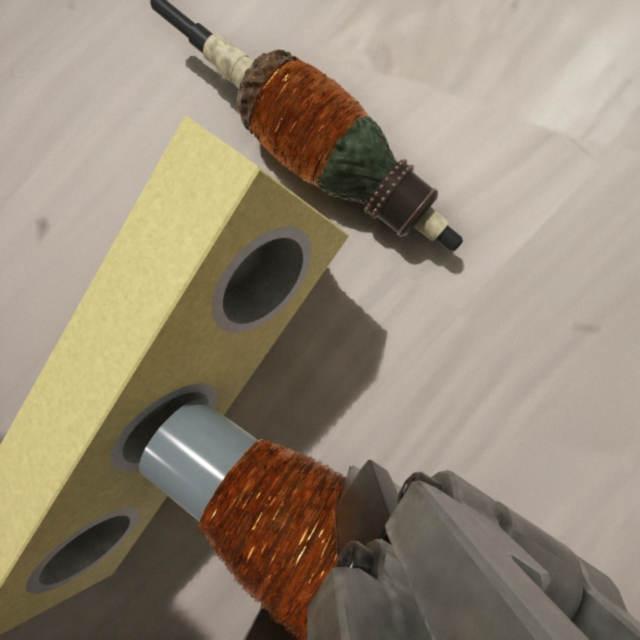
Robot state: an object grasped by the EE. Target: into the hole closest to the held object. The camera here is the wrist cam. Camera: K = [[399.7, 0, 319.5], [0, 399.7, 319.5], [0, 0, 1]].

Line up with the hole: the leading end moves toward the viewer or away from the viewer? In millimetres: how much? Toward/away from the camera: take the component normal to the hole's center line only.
0.6 mm away
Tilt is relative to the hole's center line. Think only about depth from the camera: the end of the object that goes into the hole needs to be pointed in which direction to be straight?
Away from the camera
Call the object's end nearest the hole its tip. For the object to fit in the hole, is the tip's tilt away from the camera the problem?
No
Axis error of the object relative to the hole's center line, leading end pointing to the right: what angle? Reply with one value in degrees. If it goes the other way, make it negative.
-12.2
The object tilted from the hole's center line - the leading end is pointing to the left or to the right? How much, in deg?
12.2 deg left
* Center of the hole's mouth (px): (168,427)
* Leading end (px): (174,436)
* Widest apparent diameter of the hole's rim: 103 px
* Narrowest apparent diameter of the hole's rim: 42 px
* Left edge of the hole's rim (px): (125,460)
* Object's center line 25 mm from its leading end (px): (243,489)
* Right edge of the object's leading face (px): (204,402)
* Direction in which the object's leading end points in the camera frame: [-0.83, -0.50, 0.24]
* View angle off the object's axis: 68.9 deg
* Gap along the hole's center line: 3.7 mm
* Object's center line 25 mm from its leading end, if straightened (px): (227,504)
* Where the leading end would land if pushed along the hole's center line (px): (167,427)
